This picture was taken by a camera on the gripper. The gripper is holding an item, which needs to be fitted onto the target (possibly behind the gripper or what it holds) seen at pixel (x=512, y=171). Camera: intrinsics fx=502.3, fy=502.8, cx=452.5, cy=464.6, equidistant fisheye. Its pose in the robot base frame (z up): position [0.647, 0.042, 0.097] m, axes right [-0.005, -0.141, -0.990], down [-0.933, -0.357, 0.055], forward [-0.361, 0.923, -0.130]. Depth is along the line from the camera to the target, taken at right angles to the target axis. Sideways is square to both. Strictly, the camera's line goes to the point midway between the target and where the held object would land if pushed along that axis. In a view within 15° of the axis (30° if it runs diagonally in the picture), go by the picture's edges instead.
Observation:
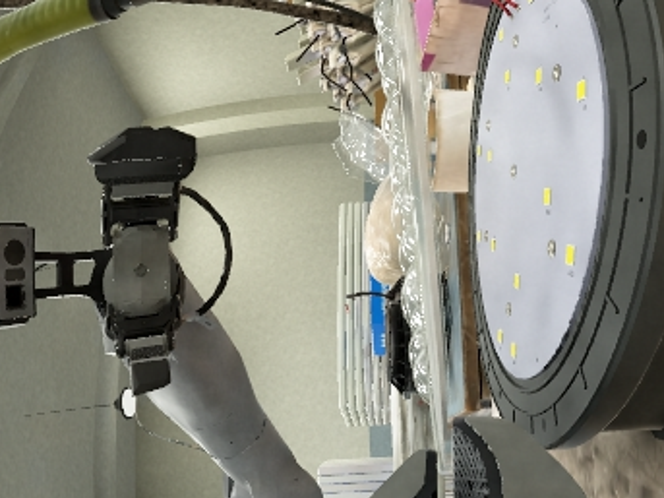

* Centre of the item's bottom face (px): (418, 191)
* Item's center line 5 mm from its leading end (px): (404, 193)
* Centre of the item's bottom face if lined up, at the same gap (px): (418, 168)
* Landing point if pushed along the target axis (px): (512, 194)
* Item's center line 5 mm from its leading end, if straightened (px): (404, 191)

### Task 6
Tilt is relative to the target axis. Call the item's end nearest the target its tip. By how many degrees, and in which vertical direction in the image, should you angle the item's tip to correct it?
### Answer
6° down

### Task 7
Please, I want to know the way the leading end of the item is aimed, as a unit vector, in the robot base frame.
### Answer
[0.09, -0.07, -0.99]

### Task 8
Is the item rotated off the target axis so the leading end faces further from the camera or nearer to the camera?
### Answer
Nearer

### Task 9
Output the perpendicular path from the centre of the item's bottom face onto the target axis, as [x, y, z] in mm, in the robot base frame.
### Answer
[8.8, -0.1, 0.0]

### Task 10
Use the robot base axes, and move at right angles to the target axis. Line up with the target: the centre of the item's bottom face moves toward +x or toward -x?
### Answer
+x
